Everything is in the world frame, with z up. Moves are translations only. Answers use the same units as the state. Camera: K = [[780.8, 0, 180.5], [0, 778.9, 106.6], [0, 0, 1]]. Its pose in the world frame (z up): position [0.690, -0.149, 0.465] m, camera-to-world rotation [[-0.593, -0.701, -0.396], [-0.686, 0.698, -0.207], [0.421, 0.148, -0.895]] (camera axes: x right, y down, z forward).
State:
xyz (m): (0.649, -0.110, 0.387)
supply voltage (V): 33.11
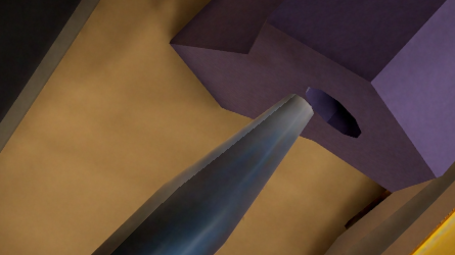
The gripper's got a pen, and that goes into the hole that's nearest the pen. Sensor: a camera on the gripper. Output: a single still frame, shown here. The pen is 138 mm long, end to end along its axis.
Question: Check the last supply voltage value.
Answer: 33.11 V

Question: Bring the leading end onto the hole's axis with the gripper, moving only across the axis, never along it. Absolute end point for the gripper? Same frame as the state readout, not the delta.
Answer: (0.643, -0.110, 0.384)
